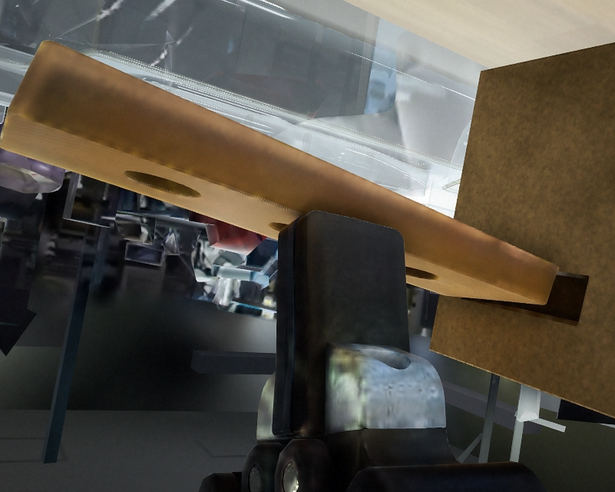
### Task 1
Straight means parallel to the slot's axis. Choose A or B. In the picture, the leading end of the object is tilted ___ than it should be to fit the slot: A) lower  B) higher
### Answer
A
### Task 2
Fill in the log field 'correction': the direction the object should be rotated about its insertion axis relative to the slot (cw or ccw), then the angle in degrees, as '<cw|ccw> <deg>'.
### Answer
cw 5
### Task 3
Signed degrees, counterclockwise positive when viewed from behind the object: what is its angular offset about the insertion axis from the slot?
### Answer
+5
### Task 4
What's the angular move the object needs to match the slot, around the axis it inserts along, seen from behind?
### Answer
5 degrees clockwise
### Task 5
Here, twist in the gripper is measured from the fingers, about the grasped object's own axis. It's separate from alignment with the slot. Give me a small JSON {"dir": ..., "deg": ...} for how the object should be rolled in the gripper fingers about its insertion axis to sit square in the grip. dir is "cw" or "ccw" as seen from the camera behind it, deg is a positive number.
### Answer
{"dir": "ccw", "deg": 17}
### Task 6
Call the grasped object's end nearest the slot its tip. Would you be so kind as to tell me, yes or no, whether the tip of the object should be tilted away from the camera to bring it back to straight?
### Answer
Yes
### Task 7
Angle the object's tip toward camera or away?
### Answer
away
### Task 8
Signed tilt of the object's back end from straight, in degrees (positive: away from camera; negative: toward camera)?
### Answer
+3°
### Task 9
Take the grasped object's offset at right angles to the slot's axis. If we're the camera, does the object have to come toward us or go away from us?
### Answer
toward us
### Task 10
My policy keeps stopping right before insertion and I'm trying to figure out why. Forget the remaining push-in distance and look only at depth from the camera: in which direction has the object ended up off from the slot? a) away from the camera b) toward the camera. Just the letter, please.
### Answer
a
